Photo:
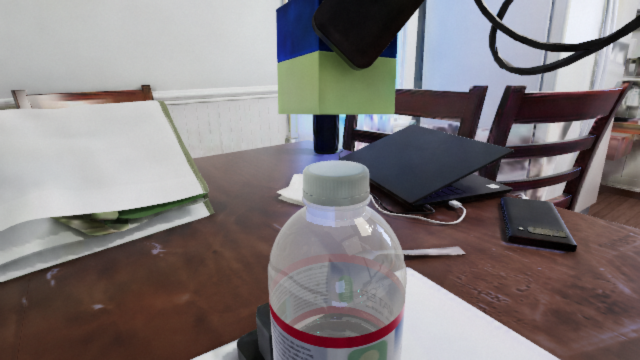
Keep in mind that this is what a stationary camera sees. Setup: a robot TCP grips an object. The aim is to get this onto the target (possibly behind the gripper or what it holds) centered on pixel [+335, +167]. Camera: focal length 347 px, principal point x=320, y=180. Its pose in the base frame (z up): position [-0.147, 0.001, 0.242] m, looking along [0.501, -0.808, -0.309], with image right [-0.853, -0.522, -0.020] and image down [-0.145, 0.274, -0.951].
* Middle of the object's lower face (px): x=333, y=114
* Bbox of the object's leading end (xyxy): [277, 114, 395, 114]
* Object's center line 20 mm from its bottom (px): x=334, y=58
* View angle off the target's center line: 73.9°
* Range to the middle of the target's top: 14.5 cm
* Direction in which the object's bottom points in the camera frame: [0.00, 0.98, 0.19]
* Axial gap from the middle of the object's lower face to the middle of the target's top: 23 mm
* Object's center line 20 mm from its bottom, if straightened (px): x=333, y=57
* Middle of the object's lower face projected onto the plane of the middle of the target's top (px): x=334, y=173
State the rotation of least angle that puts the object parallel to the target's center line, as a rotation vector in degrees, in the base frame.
[-7, -3, 0]
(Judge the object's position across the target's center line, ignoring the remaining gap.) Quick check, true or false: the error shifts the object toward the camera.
True
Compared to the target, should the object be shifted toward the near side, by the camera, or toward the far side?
Toward the far side, 8 mm.
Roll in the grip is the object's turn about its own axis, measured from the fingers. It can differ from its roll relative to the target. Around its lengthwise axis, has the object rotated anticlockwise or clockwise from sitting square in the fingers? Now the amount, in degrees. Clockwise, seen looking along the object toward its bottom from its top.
Anticlockwise, 21.4°
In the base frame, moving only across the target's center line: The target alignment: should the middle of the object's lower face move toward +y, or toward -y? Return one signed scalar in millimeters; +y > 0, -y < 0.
-7
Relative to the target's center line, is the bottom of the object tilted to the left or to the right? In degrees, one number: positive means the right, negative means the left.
-0.9
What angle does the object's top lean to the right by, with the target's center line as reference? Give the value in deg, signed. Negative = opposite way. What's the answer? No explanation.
+0.9
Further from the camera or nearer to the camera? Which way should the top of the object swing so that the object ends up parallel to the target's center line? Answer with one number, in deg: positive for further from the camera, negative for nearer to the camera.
-7.1
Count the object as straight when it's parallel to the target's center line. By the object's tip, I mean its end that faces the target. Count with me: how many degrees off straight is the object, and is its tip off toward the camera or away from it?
7.1 degrees, toward the camera.
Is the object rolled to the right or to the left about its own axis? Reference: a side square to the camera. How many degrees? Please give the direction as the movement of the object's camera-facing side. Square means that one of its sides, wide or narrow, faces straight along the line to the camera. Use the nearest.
Right, 32.4°
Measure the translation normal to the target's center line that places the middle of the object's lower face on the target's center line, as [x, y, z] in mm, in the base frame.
[3.2, -7.0, 0.0]
